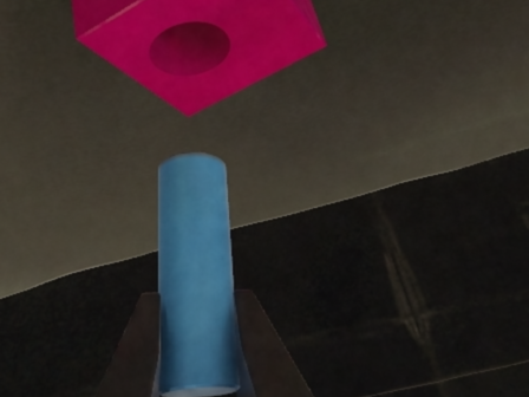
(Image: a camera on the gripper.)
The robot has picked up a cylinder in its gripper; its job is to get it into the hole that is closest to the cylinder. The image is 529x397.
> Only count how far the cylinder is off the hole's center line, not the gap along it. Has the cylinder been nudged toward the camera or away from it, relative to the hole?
Away from it
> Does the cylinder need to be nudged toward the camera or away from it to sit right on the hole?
Toward it
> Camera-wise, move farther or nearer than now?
Nearer
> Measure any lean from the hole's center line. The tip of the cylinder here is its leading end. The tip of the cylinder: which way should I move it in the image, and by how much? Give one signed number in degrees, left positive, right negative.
8°
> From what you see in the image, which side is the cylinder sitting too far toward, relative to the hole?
The left
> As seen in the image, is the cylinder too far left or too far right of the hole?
Too far left
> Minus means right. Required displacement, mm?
-5.3 mm
